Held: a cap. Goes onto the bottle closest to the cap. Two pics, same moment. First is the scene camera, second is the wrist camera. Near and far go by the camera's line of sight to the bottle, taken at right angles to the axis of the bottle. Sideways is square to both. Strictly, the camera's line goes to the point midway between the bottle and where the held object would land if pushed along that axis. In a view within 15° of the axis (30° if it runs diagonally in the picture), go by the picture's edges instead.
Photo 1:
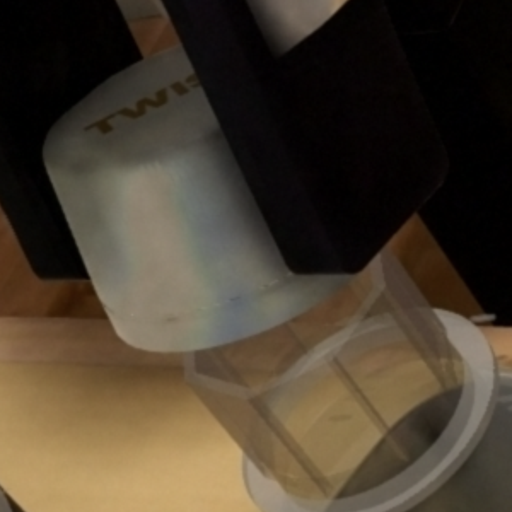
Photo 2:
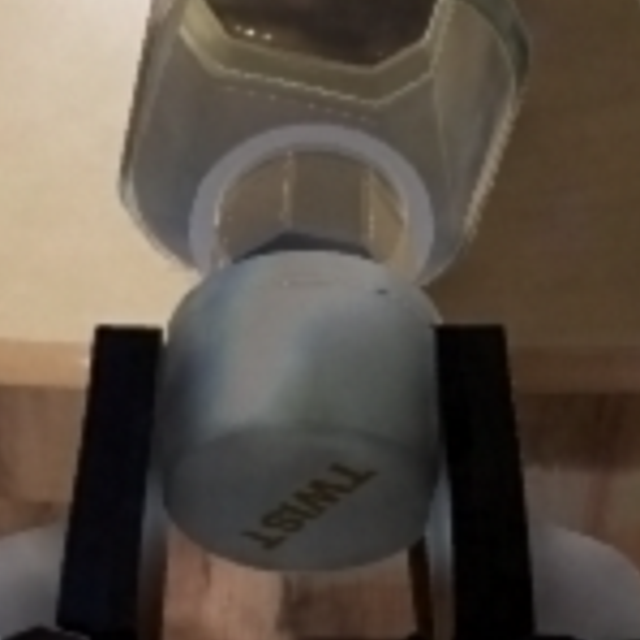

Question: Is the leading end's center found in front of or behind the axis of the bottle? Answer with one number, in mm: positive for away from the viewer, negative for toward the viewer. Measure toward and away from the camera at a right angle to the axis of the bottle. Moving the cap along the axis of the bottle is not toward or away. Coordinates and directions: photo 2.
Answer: -0.2
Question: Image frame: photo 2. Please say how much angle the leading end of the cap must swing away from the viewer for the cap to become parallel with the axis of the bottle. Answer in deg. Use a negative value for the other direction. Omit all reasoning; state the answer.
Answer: +16
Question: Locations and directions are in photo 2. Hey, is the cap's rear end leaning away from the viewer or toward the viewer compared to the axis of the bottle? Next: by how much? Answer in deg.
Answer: 16° away
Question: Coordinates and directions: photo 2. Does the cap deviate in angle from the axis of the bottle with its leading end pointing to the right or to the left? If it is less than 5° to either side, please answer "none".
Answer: none
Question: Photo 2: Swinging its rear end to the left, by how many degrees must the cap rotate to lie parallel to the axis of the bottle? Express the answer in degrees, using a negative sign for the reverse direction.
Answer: +2
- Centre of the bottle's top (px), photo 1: (280, 302)
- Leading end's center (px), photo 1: (251, 266)
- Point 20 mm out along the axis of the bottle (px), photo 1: (186, 179)
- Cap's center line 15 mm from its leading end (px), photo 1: (197, 147)
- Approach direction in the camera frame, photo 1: [0.47, 0.64, 0.61]
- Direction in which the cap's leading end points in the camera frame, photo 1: [0.36, 0.82, 0.44]
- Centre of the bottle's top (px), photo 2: (306, 318)
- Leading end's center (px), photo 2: (304, 347)
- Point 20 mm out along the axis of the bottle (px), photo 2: (301, 422)
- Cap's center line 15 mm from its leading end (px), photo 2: (302, 455)
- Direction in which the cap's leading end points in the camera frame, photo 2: [0.01, -0.64, 0.77]
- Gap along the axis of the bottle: 6.3 mm
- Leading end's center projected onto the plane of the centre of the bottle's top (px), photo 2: (306, 317)
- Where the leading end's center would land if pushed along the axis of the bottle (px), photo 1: (279, 304)
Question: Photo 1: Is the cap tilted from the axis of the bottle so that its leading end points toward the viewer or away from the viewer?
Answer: Toward
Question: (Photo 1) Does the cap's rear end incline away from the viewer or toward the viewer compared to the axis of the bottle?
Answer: Away
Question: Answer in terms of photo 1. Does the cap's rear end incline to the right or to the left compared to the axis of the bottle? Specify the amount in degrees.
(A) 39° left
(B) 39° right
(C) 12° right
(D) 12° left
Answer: C
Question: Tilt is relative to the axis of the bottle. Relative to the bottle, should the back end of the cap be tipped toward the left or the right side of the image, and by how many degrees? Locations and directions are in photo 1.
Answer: Toward the left side, 12 degrees
